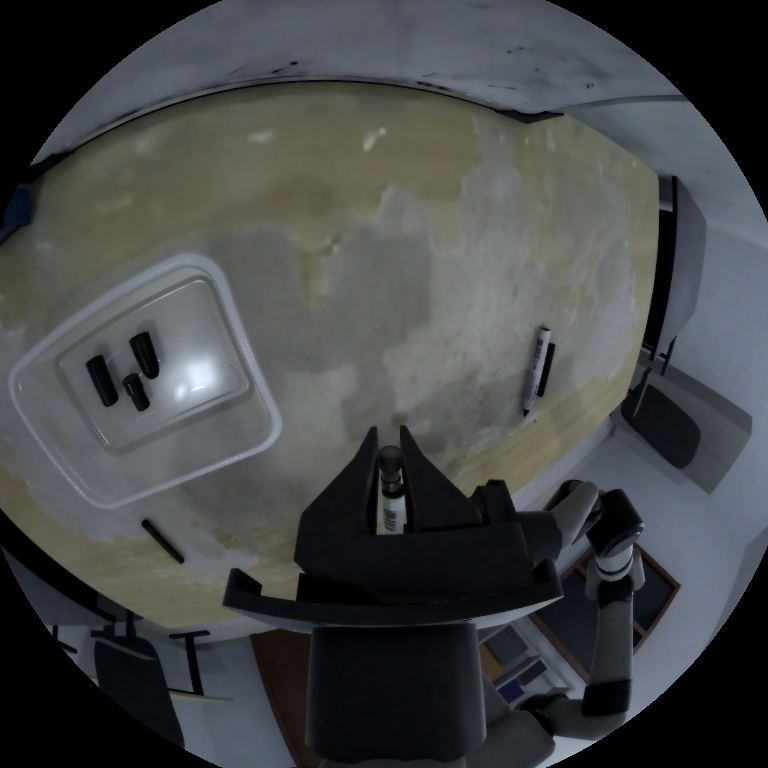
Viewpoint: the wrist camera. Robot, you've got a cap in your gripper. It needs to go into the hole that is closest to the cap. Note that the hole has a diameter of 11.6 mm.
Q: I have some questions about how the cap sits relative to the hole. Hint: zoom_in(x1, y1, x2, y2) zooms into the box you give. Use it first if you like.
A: zoom_in(350, 410, 450, 510)
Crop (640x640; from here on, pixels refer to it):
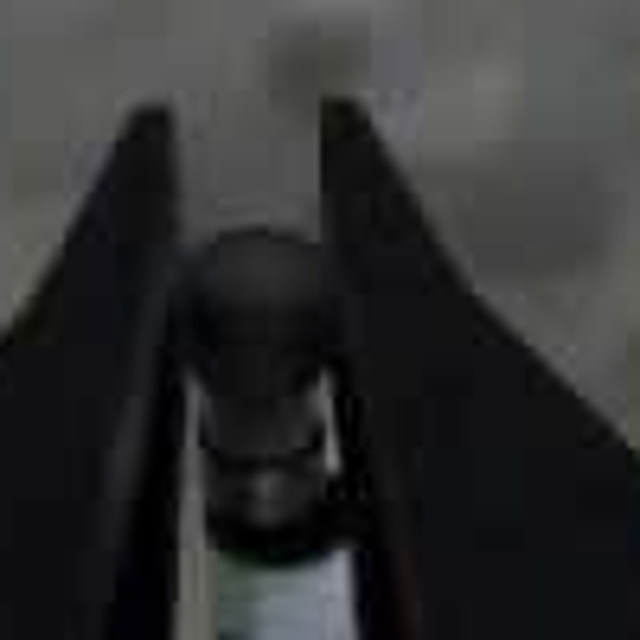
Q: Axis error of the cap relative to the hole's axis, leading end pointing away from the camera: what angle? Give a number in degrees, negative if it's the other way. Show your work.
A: If it were straight, the cap would be seen about 40° from end-on
It's seen about 49° from end-on
Its tail end leans 49 - 40 = 9° farther from the camera, so its leading end points closer to the camera
Answer: -9
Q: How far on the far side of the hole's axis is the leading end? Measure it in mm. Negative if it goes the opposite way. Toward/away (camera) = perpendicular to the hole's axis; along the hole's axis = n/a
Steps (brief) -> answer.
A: Leading end at (262, 481), hole at (279, 510)
Gap along the axis ≈ 4.7 mm
Pushed straight in, it lands at (262, 513)
Its miss has a component of 3.4 px closer to the camera
Scale that way ≈ 8.17 px/mm
Offset = 3.4 / 8.17 = 0.4 mm
Answer: -0.4
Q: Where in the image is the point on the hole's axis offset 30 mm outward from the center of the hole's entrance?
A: (279, 282)
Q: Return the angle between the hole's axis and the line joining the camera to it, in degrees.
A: 39°
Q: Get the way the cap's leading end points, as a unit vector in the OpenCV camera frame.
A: [0.03, 0.93, 0.36]
